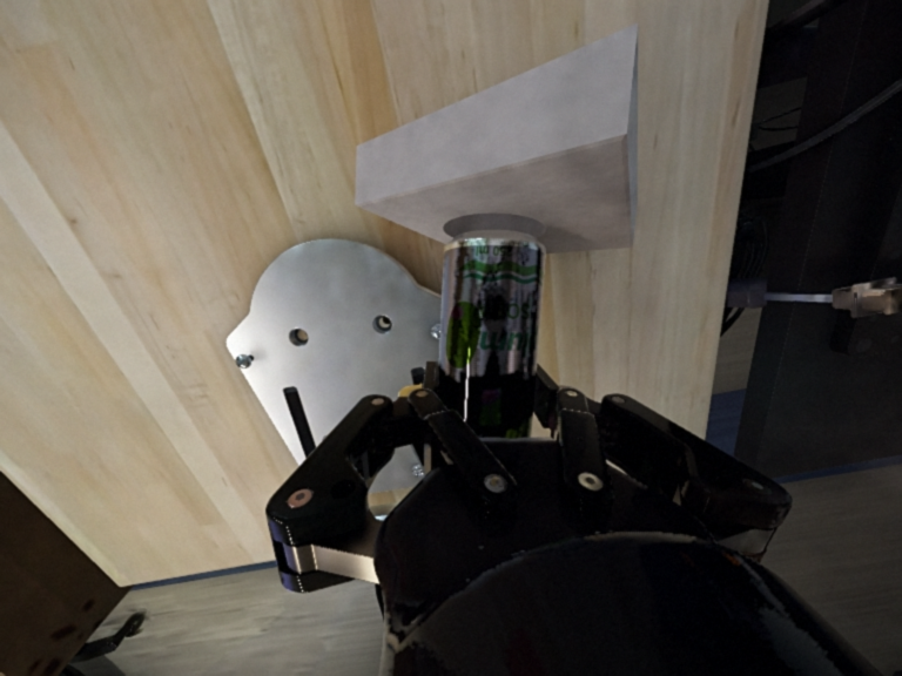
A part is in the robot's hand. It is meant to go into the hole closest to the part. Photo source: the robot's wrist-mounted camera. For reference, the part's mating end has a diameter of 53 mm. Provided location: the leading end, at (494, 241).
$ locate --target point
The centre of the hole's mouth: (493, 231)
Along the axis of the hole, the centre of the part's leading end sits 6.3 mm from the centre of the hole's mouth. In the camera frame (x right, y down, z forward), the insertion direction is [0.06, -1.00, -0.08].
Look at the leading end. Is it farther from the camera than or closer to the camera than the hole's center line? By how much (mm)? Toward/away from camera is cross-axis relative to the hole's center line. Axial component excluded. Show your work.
Leading end at (494, 241), hole at (493, 231)
Gap along the axis ≈ 6.3 mm
Pushed straight in, it lands at (495, 229)
Its miss has a component of 2.5 px closer to the camera
Scale that way ≈ 0.57 px/mm
Offset = 2.5 / 0.57 = 4.4 mm
Answer: Closer, 4.4 mm
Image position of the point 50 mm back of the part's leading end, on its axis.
(488, 335)
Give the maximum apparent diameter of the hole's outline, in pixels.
103 px
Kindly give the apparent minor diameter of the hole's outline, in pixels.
31 px
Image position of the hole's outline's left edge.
(443, 230)
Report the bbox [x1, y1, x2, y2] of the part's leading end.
[450, 228, 539, 250]
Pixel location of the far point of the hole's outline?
(492, 244)
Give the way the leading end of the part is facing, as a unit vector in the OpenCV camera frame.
[0.05, -0.99, -0.10]
